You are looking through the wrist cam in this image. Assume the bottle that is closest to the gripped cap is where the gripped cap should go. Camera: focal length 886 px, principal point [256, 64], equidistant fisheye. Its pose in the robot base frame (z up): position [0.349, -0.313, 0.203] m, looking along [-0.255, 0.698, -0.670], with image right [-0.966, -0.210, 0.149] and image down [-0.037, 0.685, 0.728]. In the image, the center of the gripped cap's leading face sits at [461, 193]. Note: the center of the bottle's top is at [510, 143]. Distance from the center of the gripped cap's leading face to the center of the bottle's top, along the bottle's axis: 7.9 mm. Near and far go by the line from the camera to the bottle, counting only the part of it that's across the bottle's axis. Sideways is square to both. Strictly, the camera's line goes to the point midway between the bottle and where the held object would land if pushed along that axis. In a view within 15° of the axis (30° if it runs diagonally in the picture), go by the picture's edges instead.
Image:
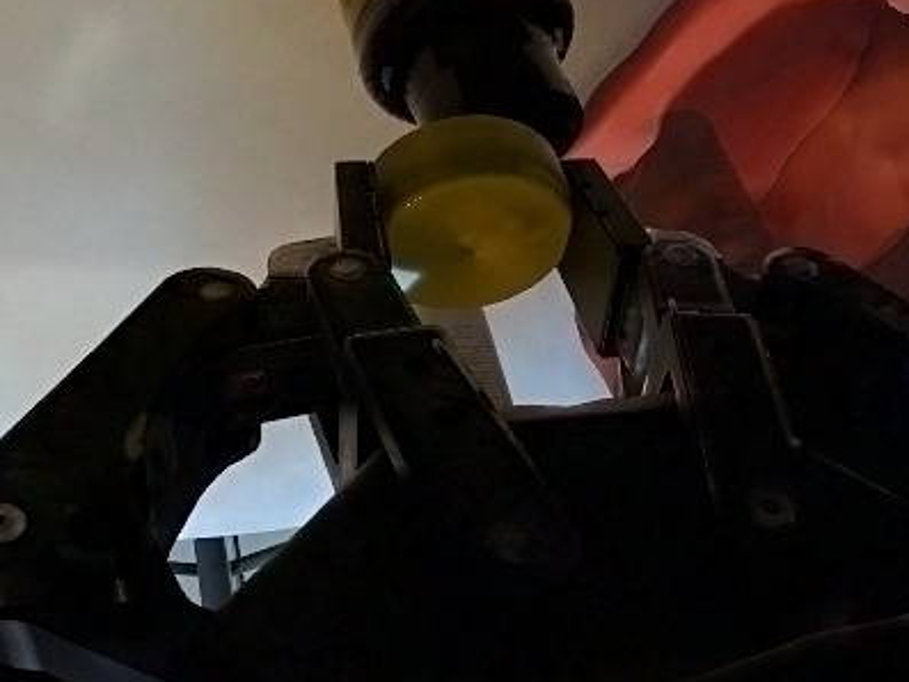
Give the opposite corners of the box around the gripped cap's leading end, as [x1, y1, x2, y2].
[360, 115, 560, 259]
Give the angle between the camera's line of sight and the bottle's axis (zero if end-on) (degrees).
57.8
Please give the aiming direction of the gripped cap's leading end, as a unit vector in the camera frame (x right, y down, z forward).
[0.02, -0.60, 0.80]
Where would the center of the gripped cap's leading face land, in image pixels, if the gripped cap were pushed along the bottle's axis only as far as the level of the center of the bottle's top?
[450, 161]
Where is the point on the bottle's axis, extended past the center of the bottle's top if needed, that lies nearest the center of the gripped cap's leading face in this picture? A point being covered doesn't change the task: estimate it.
[522, 175]
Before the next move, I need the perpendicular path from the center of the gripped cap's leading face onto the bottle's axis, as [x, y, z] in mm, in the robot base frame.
[-11.5, -5.5, 0.0]
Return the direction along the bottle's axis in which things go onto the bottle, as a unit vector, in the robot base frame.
[0.00, 0.00, -1.00]
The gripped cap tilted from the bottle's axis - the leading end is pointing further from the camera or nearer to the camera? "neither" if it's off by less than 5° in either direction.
further
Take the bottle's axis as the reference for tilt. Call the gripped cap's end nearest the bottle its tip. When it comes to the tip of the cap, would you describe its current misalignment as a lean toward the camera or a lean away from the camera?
Away
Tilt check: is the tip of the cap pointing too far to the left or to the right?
right
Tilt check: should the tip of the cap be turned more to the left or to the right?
left
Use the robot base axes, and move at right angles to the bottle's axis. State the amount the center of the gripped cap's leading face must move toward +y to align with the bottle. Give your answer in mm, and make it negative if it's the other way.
-5.5
